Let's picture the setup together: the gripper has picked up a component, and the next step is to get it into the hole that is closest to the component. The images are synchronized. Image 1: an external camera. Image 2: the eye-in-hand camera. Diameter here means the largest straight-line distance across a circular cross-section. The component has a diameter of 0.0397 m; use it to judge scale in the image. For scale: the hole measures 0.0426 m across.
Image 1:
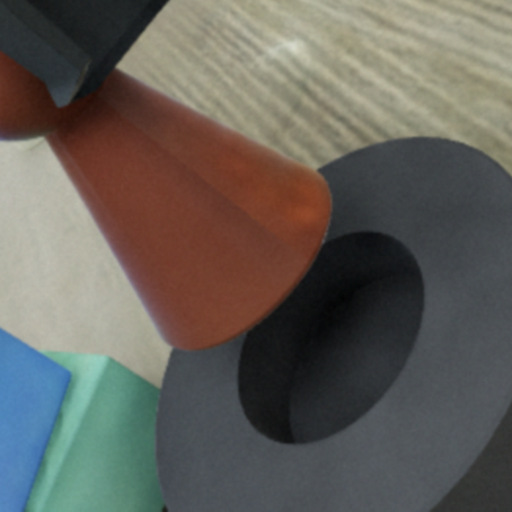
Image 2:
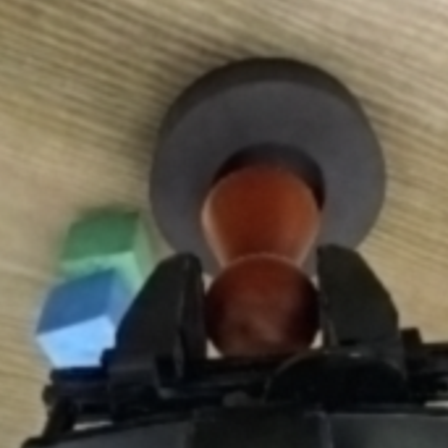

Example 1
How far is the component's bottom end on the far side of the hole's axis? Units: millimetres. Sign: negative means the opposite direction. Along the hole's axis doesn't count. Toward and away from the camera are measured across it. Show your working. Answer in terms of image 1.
Image 1: leading end at x=245, y=258, hole at x=326, y=332
Image 2: leading end at x=260, y=218, hole at x=268, y=194
Let g be the gap along the axis, d the offset away from image 1's camera, and s the offset downward in image 1
s ≈ -1.5 mm
In image 1 it looks 18.9 mm out along the axis: 0.77 g + 0.64 d = 18.9
In image 2 it looks -3.8 mm across the axis (right is positive): -0.91 d - 0.41 s = -3.8
Solving: g = 20.5 mm, d = 4.9 mm
=> 4.9
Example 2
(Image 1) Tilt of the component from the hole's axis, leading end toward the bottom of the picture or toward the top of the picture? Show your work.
Leading end at x=245, y=258
30 mm back along its center line: x=128, y=148
If it were straight, that would be at x=124, y=163
The difference has a component of 15.1 px toward the top of the picture
At about 6.17 px/mm, that's 15.1 / 6.17 = 2.4 mm
Its rear end leans asin(2.4 / 30) = 5° that way, so its leading end points toward the bottom of the picture
=> down
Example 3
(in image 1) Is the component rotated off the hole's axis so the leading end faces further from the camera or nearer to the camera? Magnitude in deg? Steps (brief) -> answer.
Leading end at x=245, y=258
30 mm back along its center line: x=128, y=148
If it were straight, that would be at x=124, y=163
The difference has a component of 6.9 px further from the camera
At about 2.67 px/mm, that's 6.9 / 2.67 = 2.6 mm
Its rear end leans asin(2.6 / 30) = 5° that way, so its leading end points nearer to the camera
=> 5° nearer
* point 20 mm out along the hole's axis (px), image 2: x=272, y=224
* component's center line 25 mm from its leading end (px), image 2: x=261, y=255
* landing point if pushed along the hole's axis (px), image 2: x=256, y=188
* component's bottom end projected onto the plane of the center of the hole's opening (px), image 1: x=317, y=315
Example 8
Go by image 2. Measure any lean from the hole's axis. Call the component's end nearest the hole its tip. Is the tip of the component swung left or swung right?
It's swung right.
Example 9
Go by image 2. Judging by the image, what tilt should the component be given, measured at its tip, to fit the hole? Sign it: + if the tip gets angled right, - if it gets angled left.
-3°
